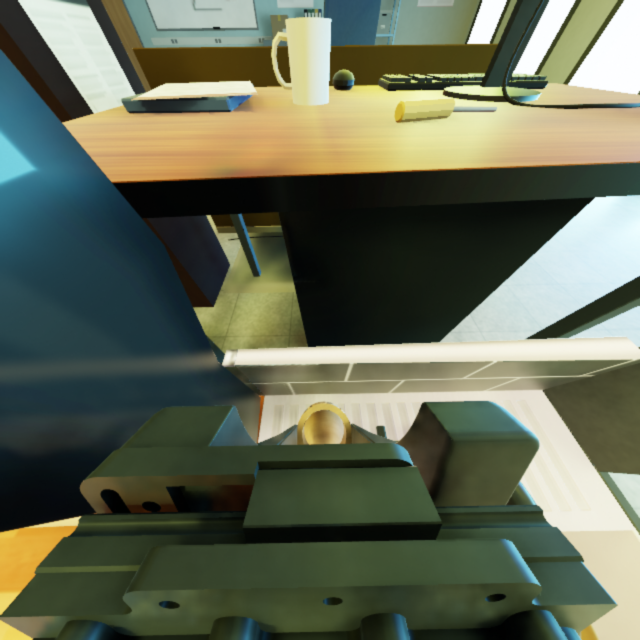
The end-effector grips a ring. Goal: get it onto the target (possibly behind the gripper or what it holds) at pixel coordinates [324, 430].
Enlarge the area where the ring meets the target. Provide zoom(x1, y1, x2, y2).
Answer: zoom(270, 380, 370, 480)
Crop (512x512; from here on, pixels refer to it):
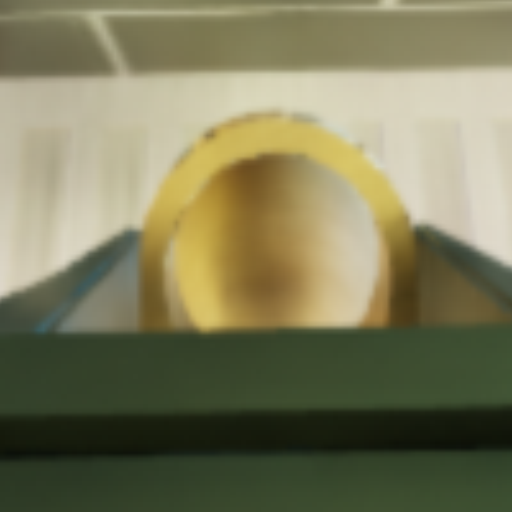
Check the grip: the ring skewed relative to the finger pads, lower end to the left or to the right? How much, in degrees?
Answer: 0°
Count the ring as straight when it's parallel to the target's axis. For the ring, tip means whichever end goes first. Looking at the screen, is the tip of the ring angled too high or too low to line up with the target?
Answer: Too high
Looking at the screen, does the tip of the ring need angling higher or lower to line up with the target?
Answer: Lower
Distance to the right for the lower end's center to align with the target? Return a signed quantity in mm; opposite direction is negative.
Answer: 0.3
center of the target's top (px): (277, 258)
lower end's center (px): (276, 251)
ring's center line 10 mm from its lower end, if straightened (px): (277, 244)
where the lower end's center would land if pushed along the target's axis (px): (275, 260)
